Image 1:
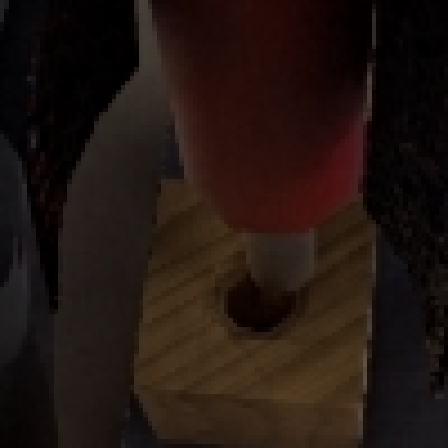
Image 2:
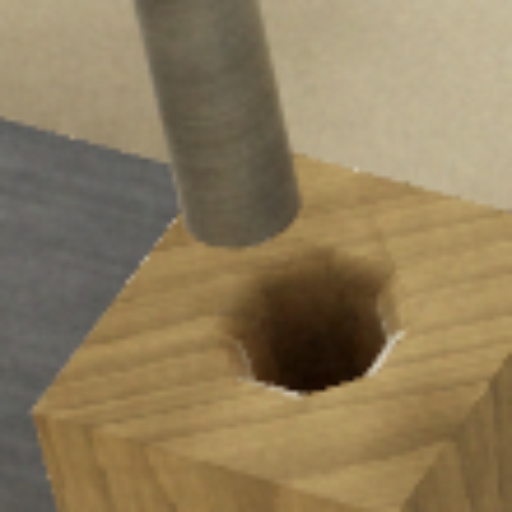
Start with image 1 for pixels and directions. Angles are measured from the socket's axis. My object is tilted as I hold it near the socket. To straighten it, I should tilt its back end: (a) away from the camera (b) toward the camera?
a
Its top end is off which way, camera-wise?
Toward the camera.
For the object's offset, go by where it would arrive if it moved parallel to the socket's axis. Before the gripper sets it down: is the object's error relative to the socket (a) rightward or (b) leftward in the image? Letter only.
a
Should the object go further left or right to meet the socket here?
left
